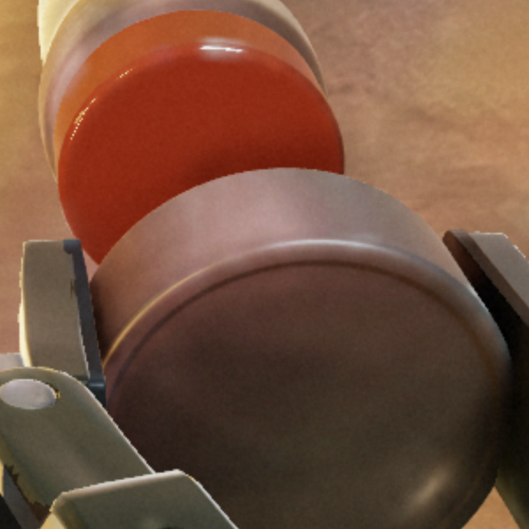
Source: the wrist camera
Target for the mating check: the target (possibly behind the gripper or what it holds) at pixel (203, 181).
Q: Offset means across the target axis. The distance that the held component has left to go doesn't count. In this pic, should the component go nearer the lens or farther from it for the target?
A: Nearer
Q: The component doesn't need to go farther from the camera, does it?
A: No, it doesn't.
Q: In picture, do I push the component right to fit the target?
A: No
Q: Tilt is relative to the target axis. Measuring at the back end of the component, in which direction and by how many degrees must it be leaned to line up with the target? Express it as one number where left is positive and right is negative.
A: +1.6°
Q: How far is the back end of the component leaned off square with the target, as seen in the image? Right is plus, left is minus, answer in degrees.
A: 1.6°
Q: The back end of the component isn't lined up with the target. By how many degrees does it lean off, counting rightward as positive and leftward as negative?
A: +1.6°
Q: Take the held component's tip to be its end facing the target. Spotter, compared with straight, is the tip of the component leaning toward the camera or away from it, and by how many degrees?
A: Away from the camera, 3.8°
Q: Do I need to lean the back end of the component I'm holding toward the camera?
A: No.
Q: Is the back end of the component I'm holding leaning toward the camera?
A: Yes.
